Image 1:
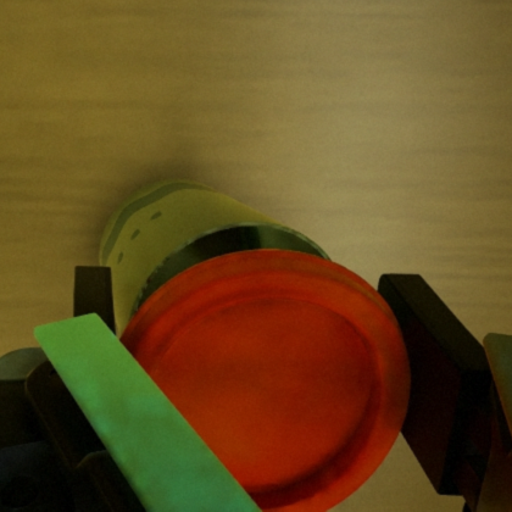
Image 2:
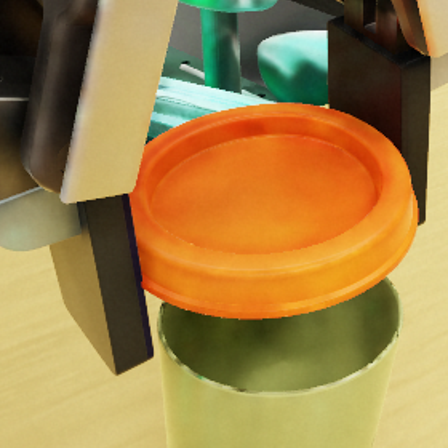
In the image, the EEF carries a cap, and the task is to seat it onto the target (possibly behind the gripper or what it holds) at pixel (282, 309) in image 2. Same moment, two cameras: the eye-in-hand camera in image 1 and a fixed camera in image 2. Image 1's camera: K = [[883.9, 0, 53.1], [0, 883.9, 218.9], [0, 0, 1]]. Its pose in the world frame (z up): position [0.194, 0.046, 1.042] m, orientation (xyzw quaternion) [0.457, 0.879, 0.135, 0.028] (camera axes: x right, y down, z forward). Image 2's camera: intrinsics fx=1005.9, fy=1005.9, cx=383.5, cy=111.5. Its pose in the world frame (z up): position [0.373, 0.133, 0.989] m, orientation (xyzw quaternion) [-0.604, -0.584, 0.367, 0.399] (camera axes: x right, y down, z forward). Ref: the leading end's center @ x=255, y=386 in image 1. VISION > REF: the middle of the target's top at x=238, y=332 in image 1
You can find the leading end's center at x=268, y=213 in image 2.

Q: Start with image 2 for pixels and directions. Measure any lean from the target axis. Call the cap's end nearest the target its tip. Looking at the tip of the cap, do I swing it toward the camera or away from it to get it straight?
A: Toward
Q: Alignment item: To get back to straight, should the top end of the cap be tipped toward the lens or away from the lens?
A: The top end should be tipped 5.4° away from the lens.
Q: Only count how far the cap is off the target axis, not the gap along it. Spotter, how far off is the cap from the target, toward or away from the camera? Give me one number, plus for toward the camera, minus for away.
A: +2.7 mm
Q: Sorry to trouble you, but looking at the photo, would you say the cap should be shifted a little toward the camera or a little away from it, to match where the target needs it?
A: away
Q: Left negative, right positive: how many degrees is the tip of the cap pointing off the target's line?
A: 1.7°
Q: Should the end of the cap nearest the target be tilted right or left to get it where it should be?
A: left
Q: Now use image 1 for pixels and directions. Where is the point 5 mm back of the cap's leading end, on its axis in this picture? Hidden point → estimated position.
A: x=261, y=401
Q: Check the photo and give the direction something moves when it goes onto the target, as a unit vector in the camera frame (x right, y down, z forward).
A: [-0.07, -0.26, 0.96]
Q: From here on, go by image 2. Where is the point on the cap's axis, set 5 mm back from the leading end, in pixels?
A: x=267, y=189
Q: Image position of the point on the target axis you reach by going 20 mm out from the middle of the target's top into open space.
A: x=280, y=212
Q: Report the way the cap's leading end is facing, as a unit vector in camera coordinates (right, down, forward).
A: [0.00, 0.87, 0.50]
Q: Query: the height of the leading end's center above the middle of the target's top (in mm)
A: 21.5
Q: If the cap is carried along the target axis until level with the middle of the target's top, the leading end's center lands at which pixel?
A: x=271, y=318
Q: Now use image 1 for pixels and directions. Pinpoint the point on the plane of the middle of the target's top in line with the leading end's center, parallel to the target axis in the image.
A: x=223, y=338
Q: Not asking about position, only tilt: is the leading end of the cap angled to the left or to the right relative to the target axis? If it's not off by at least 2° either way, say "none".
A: right
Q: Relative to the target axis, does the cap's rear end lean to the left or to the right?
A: left
